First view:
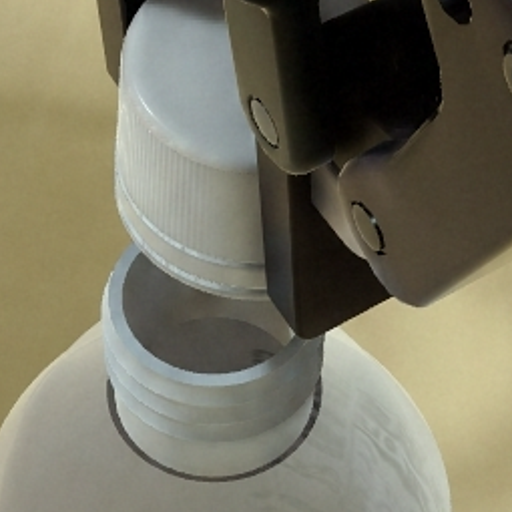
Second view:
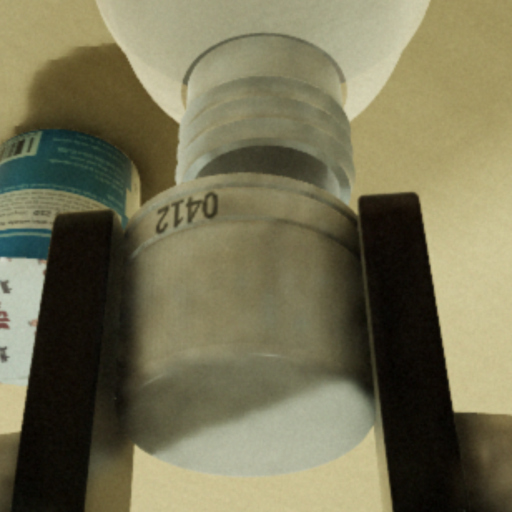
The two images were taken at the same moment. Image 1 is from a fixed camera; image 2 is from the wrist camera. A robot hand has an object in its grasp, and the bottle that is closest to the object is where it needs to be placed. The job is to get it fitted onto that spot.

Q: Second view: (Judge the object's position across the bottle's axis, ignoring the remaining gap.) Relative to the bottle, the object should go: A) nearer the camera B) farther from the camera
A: B
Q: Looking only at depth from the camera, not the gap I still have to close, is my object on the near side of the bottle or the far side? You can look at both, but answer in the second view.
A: It's on the near side.
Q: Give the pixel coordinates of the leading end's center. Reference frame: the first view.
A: x=257, y=183
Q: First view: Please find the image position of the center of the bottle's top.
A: x=214, y=295
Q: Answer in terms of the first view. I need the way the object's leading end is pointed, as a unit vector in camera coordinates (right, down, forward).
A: [-0.06, 0.55, 0.83]
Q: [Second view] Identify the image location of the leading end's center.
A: x=244, y=252
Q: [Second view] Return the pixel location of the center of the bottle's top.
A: x=265, y=195
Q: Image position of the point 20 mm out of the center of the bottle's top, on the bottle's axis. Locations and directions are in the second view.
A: x=267, y=313
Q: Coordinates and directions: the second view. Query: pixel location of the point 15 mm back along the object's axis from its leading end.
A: x=245, y=356
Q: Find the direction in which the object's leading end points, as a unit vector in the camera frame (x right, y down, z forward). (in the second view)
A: [0.02, -0.68, 0.73]
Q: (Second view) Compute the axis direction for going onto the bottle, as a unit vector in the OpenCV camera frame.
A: [0.02, -0.68, 0.73]
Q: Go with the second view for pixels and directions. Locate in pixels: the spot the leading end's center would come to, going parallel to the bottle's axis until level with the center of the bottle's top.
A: x=245, y=164
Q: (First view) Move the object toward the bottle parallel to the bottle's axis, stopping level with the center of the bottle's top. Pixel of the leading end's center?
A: x=255, y=258
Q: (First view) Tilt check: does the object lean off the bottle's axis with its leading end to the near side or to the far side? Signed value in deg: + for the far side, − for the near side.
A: 0
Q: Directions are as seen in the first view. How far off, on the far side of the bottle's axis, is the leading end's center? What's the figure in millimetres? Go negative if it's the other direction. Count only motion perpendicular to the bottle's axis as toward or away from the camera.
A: 5.5
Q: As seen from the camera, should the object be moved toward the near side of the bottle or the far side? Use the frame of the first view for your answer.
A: near
